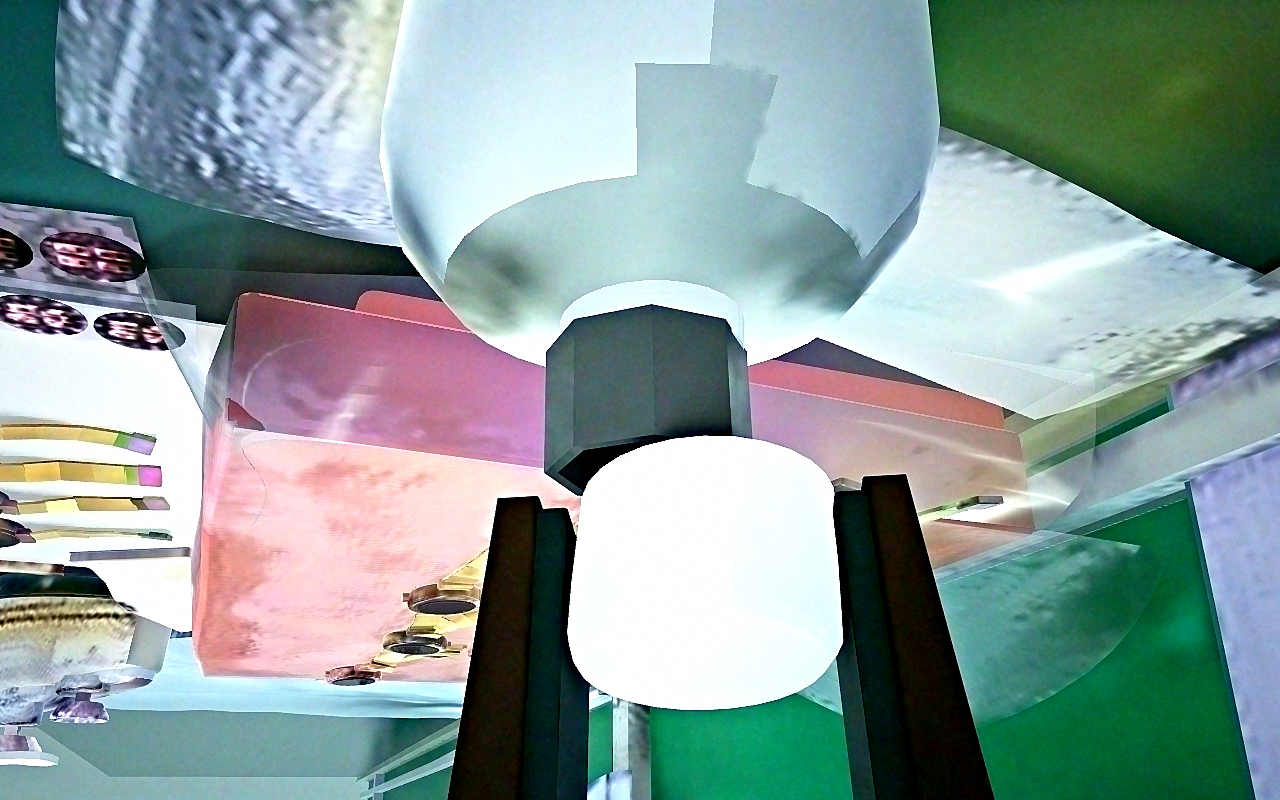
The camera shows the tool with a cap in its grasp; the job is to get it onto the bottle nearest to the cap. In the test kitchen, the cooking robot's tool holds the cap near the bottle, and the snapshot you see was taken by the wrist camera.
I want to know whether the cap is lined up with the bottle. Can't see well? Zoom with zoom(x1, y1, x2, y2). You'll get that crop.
zoom(420, 200, 1000, 780)
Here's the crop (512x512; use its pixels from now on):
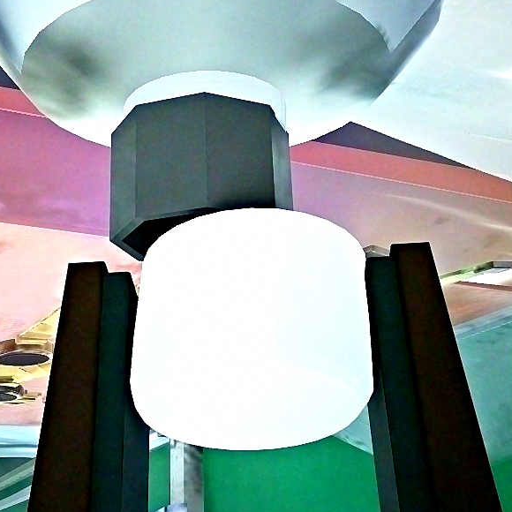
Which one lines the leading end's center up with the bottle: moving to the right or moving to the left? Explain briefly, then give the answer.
Leading end at x=253, y=270, bottle at x=203, y=240
Gap along the axis ≈ 4.1 mm
Pushed straight on, it lands at x=252, y=239
Its miss has a component of 48.4 px to the right
Scale that way ≈ 7.87 px/mm
Offset = 48.4 / 7.87 = 6.1 mm
So: Left
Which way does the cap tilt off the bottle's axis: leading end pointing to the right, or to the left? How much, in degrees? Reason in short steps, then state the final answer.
Leading end at x=253, y=270
10 mm back along its center line: x=256, y=343
If it were straight, that would be at x=257, y=349
The difference has a component of 1.0 px to the left
At about 8.32 px/mm, that's 1.0 / 8.32 = 0.1 mm
Its rear end leans asin(0.1 / 10) = 1° that way, so its leading end points to the right
So: Right, 1°
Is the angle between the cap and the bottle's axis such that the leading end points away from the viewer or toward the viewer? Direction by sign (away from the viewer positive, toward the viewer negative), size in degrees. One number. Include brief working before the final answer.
If it were straight, the cap would be seen about 73° from end-on
It's seen about 59° from end-on
Its rear end leans 73 - 59 = 14° toward the viewer, so its leading end points away from the viewer
So: 14
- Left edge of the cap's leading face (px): x=142, y=273
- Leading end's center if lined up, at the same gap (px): x=204, y=271
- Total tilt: 14°
